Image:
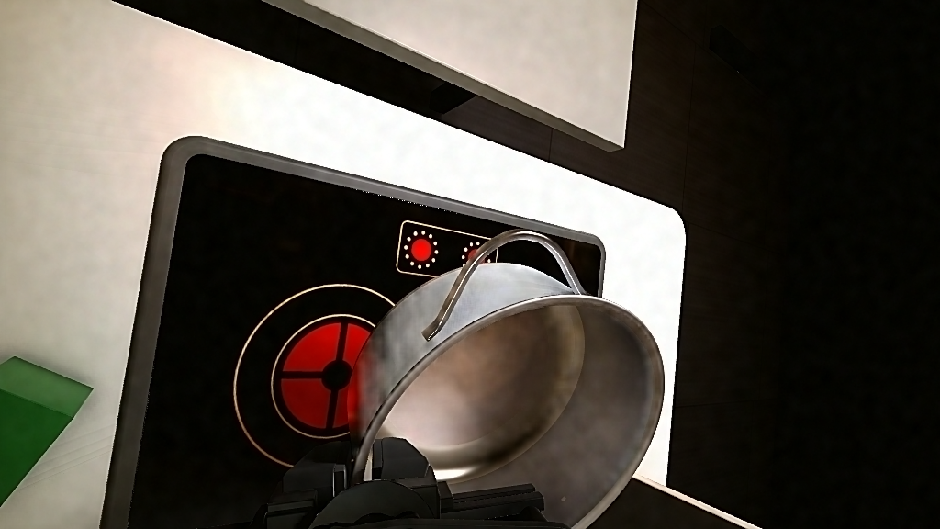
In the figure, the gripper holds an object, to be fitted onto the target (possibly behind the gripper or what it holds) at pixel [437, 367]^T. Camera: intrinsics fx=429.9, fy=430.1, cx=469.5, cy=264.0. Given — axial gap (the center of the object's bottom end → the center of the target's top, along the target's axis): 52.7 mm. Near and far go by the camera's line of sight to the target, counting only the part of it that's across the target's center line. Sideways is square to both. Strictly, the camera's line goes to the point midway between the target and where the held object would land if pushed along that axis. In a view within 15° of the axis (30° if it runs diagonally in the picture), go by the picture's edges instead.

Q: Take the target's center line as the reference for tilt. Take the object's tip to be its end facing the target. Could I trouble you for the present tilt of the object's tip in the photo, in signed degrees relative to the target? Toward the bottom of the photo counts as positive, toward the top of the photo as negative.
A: -22.2°
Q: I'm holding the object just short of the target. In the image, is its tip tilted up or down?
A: Up
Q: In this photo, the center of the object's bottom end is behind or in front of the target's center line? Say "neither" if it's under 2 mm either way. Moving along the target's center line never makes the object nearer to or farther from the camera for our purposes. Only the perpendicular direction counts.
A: in front
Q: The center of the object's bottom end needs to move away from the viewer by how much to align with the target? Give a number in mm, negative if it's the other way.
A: 16
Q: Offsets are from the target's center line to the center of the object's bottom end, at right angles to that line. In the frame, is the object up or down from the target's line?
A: It's up from the line in the frame.
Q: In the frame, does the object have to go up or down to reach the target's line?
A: It has to go down in the frame.
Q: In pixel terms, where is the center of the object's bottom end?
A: [470, 370]
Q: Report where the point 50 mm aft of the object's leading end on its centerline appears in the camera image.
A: [524, 449]
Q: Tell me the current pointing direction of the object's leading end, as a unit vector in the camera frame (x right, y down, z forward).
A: [-0.38, -0.35, 0.86]
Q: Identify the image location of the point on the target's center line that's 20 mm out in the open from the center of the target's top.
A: [455, 374]
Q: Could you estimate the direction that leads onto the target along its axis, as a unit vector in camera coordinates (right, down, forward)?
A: [-0.56, 0.00, 0.83]
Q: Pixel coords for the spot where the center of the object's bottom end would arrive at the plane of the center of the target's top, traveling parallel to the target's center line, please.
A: [417, 350]
